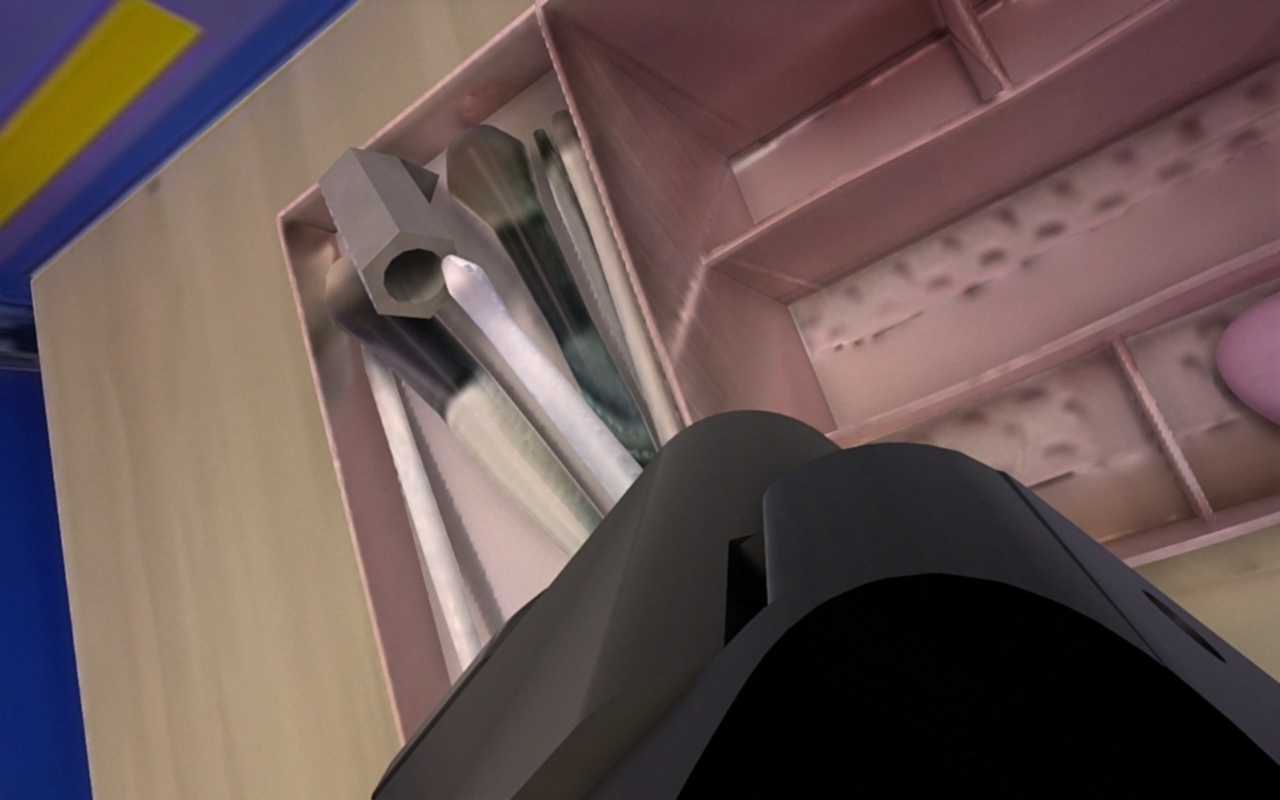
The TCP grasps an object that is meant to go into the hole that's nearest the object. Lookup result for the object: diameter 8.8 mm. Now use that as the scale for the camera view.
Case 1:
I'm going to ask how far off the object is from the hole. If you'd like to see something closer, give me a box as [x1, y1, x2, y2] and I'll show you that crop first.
[310, 150, 540, 380]
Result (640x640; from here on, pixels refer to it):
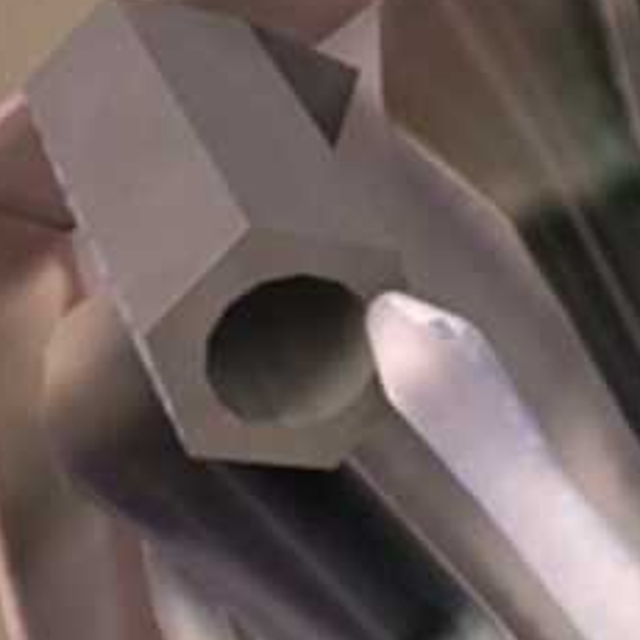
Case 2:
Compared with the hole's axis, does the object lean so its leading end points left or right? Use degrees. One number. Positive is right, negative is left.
-4
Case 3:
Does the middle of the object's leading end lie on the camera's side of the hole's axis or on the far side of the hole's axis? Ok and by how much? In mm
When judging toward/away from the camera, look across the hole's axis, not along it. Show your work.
Leading end at (388, 312), hole at (293, 353)
Gap along the axis ≈ 3.2 mm
Pushed straight in, it lands at (376, 293)
Its miss has a component of 11.7 px towards the camera
Scale that way ≈ 10.74 px/mm
Offset = 11.7 / 10.74 = 1.1 mm
Answer: 1.1 mm to the camera's side
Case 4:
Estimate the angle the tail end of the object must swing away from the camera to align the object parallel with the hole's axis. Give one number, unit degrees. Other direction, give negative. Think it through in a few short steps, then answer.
If it were straight, the object would be seen about 33° from end-on
It's seen about 43° from end-on
Its tail end leans 43 - 33 = 10° away from the camera, so its leading end points towards the camera
Answer: -10
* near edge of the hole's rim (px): (251, 286)
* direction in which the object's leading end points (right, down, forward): [-0.57, -0.64, 0.52]
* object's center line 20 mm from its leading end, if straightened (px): (472, 441)
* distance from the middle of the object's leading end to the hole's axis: 8.2 mm
